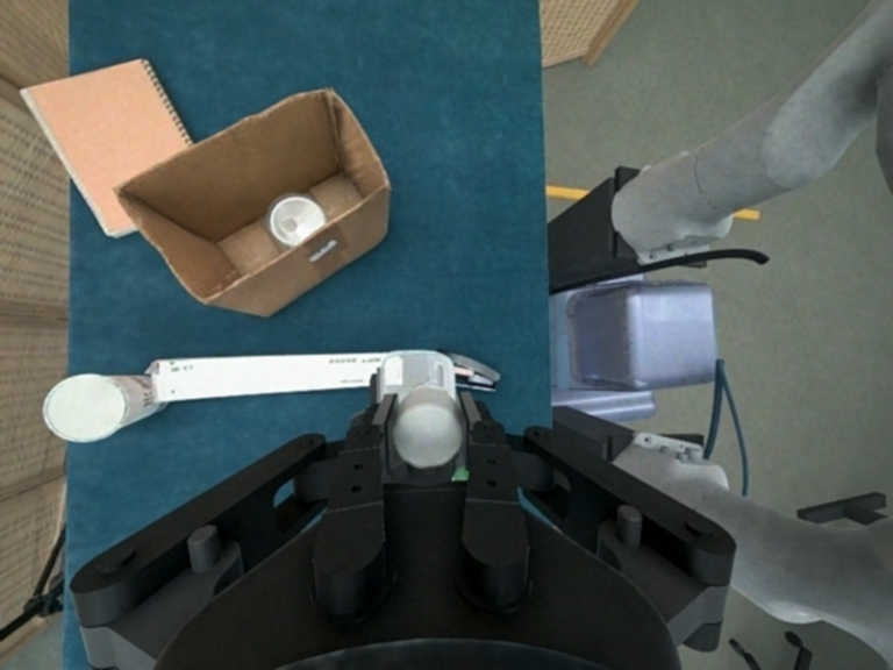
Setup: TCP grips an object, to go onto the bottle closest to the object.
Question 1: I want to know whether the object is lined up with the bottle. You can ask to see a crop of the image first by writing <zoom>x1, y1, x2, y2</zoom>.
<zoom>350, 350, 470, 470</zoom>
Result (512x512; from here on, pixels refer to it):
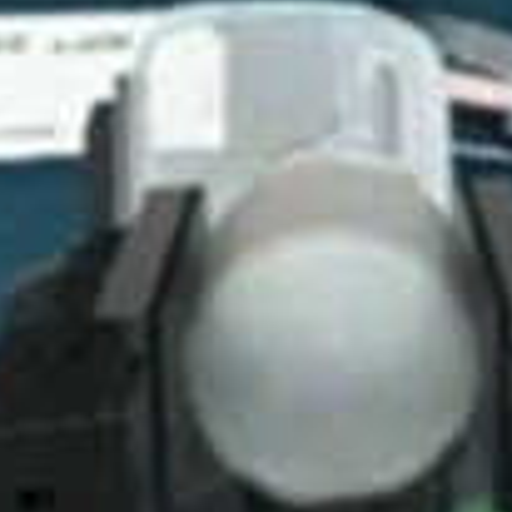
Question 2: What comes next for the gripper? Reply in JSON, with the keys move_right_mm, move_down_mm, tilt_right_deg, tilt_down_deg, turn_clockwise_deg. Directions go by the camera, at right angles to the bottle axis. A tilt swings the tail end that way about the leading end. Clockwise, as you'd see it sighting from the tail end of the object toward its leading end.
{"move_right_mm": 4.7, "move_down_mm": 0.1, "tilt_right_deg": 8, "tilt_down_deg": -11, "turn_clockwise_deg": 0}
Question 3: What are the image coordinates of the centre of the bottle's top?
(350, 252)
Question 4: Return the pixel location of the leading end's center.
(333, 287)
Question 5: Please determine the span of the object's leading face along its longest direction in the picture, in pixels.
271 px
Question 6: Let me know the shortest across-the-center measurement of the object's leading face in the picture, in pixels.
252 px
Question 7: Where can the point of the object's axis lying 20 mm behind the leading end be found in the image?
(332, 372)
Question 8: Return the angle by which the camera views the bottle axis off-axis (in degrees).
15°
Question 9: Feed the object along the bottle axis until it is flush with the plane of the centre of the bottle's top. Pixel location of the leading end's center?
(315, 252)
